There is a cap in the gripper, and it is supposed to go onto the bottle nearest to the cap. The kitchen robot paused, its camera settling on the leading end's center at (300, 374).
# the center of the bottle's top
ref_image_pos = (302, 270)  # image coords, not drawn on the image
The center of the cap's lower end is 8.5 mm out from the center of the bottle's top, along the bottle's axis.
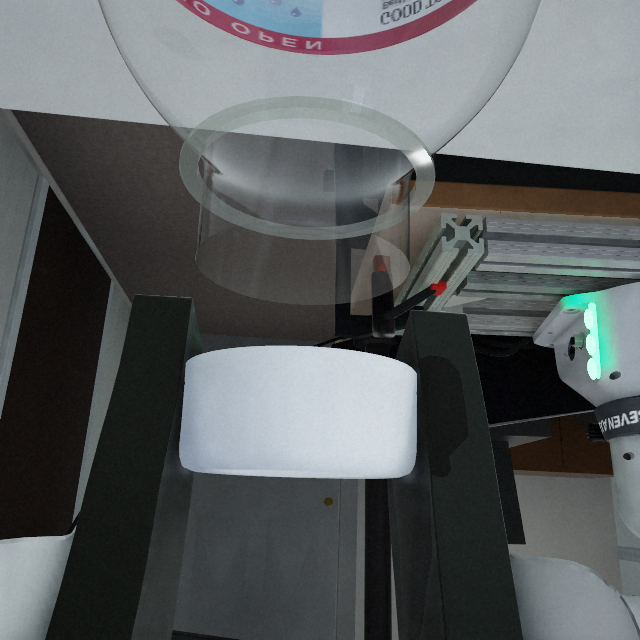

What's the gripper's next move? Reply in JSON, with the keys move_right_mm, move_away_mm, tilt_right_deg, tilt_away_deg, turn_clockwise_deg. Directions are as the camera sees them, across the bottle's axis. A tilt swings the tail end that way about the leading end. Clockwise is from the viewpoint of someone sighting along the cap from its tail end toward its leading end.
{"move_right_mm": -0.4, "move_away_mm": -12.3, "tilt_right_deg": -1, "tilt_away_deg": -1, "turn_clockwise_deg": 0}
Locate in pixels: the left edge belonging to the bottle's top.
(194, 264)
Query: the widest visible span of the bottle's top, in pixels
214 px
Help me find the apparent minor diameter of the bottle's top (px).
84 px
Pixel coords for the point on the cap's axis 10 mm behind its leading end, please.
(297, 458)
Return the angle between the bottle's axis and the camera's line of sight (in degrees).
67°
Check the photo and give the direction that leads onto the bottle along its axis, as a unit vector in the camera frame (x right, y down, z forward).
[0.04, -0.95, 0.30]
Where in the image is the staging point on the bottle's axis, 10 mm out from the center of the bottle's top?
(297, 362)
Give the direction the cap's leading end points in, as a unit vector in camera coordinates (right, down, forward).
[0.03, -0.96, 0.29]
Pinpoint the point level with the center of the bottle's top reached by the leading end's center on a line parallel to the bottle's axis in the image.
(303, 307)
